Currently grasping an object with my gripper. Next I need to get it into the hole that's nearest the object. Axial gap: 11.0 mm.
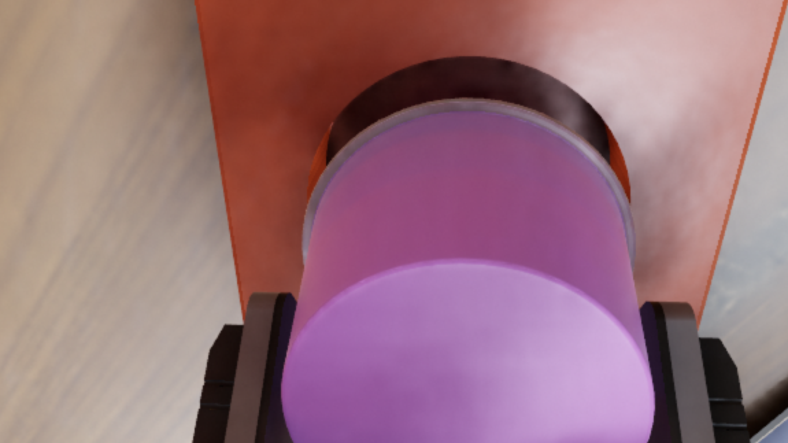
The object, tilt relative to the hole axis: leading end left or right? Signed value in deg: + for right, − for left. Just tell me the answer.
0

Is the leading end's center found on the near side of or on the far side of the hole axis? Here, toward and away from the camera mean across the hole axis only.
far side

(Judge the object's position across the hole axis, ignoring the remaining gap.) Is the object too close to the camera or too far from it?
Too far

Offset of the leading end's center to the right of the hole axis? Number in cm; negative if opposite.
0.0

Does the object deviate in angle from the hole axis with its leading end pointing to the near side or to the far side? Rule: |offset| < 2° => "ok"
ok
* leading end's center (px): (464, 255)
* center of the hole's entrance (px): (464, 217)
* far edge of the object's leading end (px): (463, 381)
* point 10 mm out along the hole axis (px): (464, 237)
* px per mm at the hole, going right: 4.1
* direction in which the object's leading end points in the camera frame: [0.10, -0.47, 0.88]
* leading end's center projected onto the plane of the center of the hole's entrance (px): (464, 232)
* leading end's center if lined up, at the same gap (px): (464, 239)
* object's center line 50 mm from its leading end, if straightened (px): (463, 411)
